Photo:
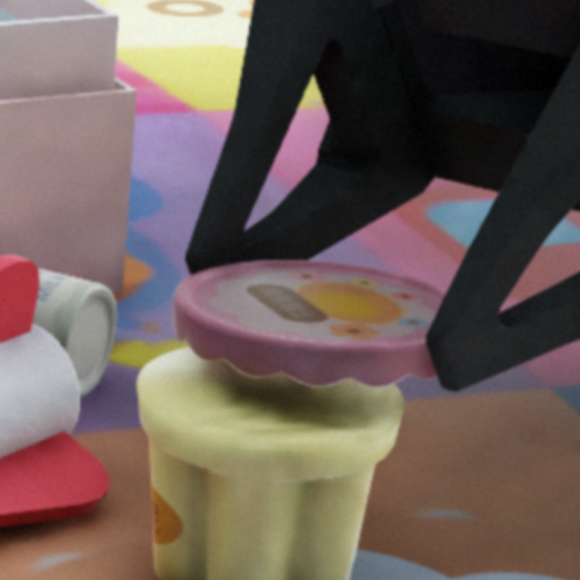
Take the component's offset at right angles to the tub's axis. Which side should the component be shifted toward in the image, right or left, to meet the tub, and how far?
Left, 8.4 mm

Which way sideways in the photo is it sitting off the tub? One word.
right

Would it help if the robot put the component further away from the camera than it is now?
No

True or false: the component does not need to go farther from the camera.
True

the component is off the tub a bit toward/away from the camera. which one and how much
away, 12.2 mm

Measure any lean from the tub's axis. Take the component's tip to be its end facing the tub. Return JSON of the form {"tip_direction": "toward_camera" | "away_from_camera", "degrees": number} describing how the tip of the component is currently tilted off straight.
{"tip_direction": "toward_camera", "degrees": 4}

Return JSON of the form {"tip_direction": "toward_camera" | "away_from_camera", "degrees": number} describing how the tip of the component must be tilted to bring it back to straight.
{"tip_direction": "away_from_camera", "degrees": 4}

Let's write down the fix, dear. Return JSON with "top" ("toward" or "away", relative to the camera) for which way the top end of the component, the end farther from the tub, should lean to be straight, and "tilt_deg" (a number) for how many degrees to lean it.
{"top": "toward", "tilt_deg": 4}
